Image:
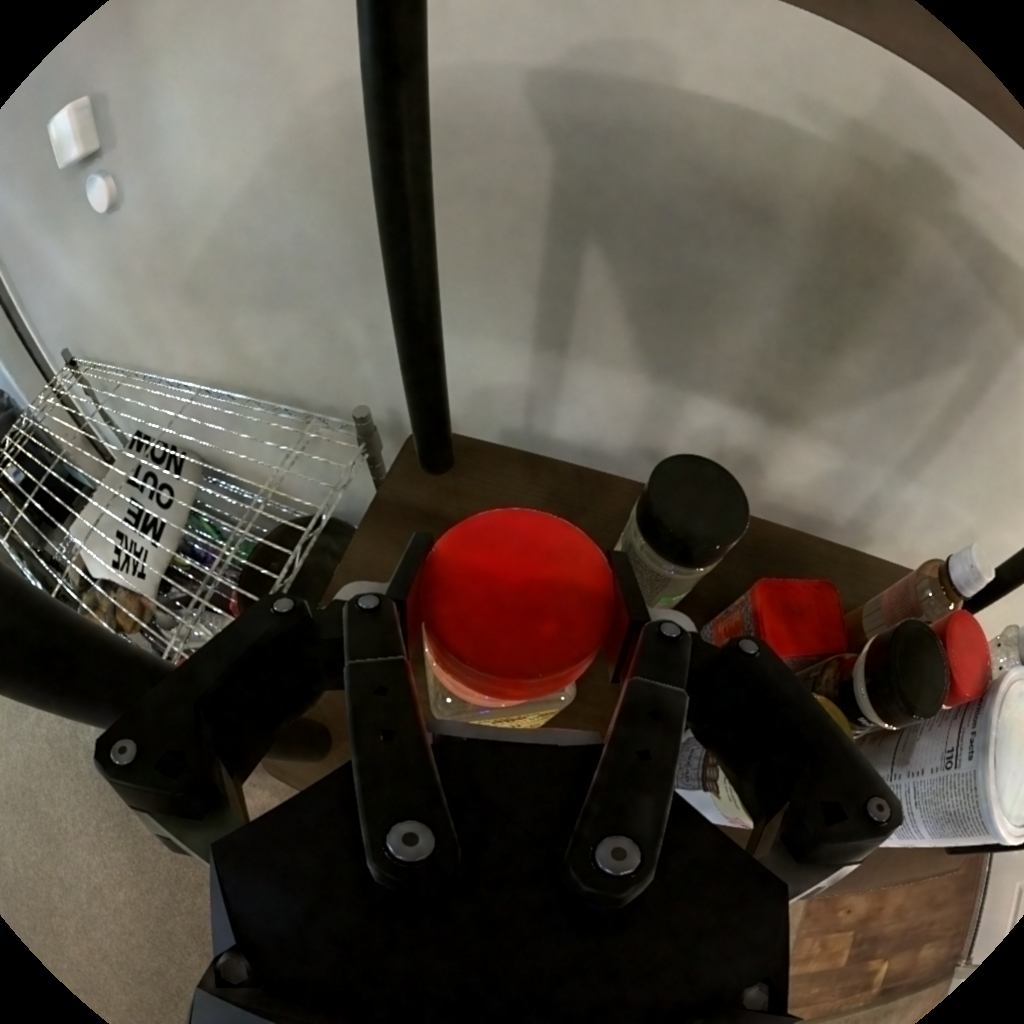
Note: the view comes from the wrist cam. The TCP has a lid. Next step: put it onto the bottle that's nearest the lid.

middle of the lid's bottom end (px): x=514, y=615
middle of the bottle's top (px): x=496, y=635
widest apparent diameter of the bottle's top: 145 px
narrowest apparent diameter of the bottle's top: 136 px
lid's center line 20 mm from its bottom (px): x=519, y=582
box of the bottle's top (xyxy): [423, 569, 568, 706]
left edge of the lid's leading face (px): x=426, y=605
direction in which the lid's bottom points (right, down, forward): [-0.07, 0.64, 0.76]
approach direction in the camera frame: [-0.04, 0.53, 0.85]
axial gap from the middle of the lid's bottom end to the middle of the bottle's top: 24.4 mm
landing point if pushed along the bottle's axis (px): x=511, y=637
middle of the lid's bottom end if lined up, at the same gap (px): x=497, y=612

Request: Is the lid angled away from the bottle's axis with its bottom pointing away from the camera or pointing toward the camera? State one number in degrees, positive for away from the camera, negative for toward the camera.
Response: -8

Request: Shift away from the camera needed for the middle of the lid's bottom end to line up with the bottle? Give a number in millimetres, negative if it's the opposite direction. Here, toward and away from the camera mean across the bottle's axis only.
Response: 0.3

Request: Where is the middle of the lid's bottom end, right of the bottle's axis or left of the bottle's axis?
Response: right

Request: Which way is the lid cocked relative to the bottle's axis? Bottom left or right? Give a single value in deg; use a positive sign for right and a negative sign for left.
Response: -1
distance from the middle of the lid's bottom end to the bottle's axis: 5.3 mm
